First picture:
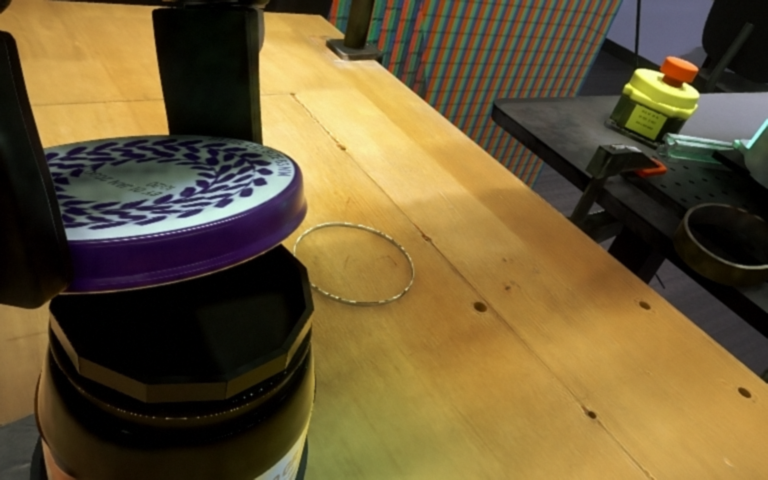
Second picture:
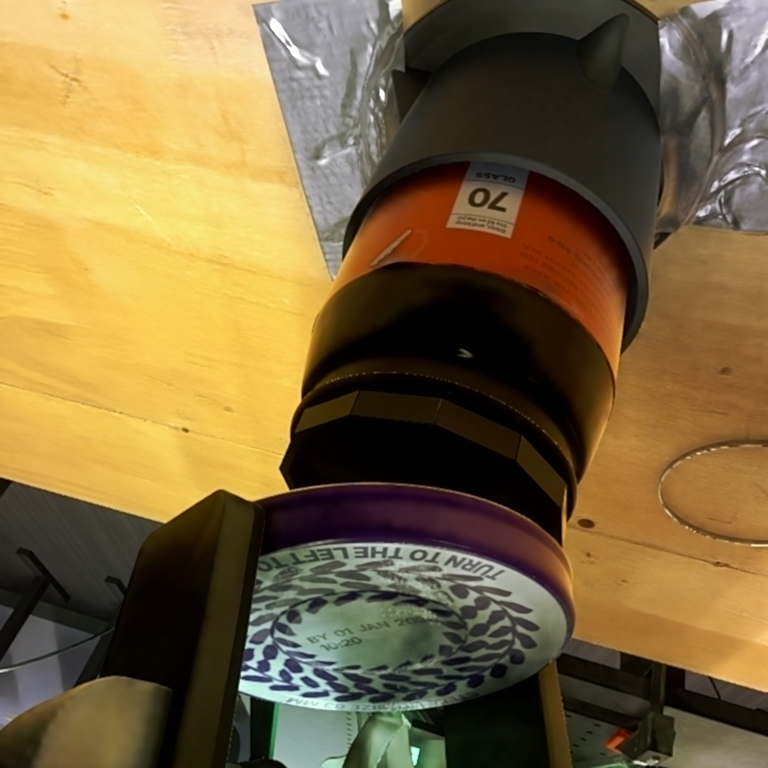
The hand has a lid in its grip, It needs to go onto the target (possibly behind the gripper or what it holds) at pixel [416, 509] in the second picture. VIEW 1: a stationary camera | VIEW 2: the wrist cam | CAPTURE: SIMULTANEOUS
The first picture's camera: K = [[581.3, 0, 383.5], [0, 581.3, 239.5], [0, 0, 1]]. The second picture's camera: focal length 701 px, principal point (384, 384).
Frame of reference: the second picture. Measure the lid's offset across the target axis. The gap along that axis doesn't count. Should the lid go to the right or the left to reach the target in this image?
The right
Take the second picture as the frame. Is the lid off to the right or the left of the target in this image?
The left
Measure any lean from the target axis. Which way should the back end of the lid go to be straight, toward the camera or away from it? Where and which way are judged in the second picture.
Away from the camera, by 5.5°.
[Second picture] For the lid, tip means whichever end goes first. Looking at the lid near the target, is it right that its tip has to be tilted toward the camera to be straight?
Yes
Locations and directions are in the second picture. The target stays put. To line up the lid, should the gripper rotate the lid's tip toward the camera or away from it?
Rotate the tip 5.5° toward the camera.
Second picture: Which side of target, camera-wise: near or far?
Near.
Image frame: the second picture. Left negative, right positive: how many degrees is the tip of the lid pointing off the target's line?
-16.7°
